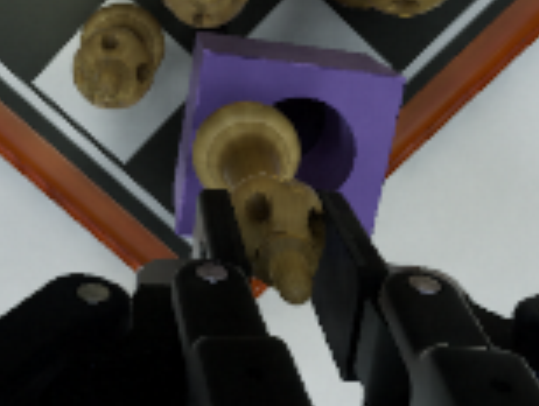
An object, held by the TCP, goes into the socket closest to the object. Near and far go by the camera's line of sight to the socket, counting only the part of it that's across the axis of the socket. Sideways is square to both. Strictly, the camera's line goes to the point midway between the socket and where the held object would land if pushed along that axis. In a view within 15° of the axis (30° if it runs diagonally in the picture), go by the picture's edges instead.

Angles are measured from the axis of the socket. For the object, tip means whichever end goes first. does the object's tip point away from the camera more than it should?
no
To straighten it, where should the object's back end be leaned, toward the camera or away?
It should be leaned toward the camera.
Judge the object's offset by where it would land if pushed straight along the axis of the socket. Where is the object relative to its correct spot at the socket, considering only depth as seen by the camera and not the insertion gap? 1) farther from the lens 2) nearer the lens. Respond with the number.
2
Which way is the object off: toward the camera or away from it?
Toward the camera, 9.1 mm.
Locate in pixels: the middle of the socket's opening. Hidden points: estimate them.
x=298, y=152
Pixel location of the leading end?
x=244, y=149
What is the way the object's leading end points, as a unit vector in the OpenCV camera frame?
[0.00, -0.34, 0.94]
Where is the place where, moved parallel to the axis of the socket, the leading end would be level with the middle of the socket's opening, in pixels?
x=241, y=143
